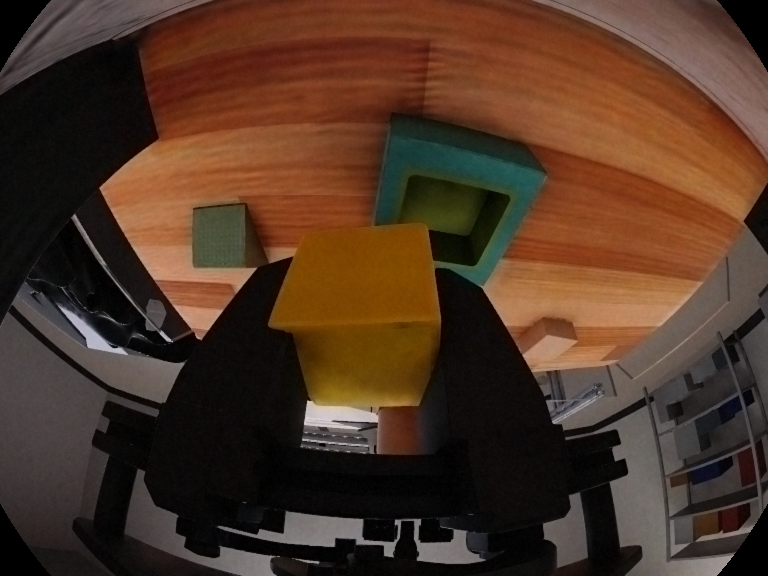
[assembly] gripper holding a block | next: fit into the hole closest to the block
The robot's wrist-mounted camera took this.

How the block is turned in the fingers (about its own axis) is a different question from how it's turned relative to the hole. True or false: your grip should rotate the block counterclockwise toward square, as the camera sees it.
False
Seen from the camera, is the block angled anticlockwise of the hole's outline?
Yes
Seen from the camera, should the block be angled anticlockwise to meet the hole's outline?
No
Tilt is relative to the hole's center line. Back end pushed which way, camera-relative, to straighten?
Away from the camera.
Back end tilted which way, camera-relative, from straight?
Toward the camera.
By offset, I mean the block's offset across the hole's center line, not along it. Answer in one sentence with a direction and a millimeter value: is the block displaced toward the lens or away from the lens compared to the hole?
It is displaced 8 mm toward the lens.
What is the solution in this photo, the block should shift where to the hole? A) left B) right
B
